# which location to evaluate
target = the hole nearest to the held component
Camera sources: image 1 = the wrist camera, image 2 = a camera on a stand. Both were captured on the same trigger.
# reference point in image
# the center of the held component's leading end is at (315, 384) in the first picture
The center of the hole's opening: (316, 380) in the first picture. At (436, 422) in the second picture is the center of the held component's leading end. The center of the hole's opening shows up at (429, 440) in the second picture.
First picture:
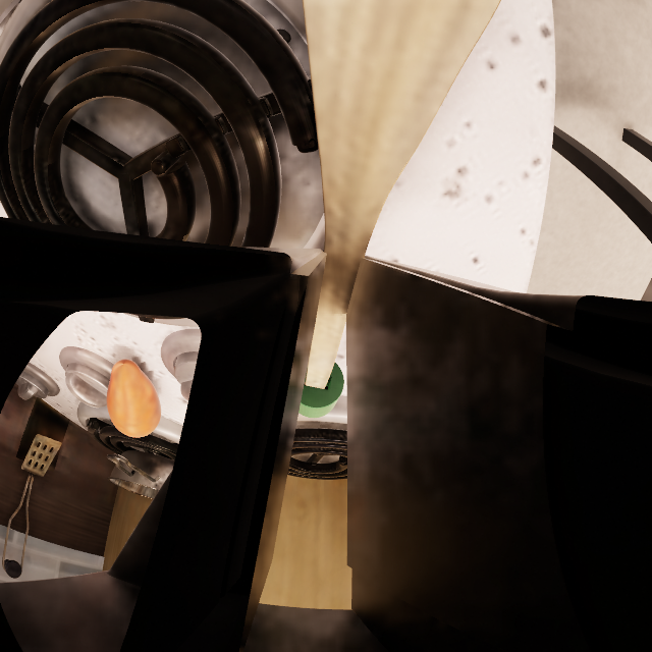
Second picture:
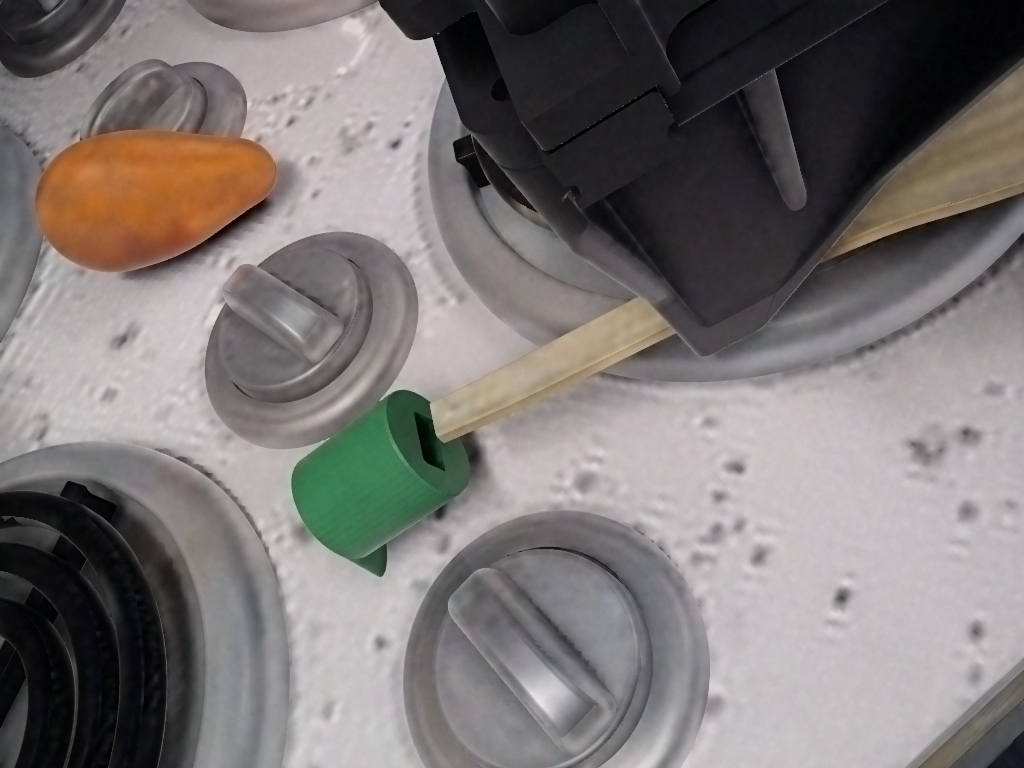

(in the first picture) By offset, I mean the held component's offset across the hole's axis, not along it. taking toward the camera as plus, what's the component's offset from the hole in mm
+2.6 mm

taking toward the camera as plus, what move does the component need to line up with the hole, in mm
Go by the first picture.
-2.6 mm

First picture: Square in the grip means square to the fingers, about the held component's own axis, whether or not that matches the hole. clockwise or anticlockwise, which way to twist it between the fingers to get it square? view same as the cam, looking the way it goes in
anticlockwise

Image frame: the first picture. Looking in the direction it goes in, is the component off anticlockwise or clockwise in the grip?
clockwise

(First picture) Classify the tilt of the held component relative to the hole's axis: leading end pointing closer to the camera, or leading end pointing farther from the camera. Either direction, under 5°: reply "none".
Closer
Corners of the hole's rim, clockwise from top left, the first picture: (303, 371), (332, 376), (329, 390), (300, 384)
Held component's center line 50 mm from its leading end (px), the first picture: (334, 292)
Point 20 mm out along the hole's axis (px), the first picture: (320, 364)
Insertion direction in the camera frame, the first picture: [-0.08, 0.42, 0.90]
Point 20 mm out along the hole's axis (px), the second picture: (515, 381)
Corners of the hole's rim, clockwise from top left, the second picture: (413, 410), (434, 421), (445, 471), (423, 461)
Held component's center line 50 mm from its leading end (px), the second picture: (699, 291)
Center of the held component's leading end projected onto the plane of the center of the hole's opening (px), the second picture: (419, 434)
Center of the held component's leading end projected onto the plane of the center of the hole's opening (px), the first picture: (314, 386)

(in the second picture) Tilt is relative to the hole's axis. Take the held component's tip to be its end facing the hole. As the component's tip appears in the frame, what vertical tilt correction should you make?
Tip tilted down

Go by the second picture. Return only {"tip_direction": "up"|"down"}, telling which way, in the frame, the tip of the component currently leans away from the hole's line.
{"tip_direction": "up"}
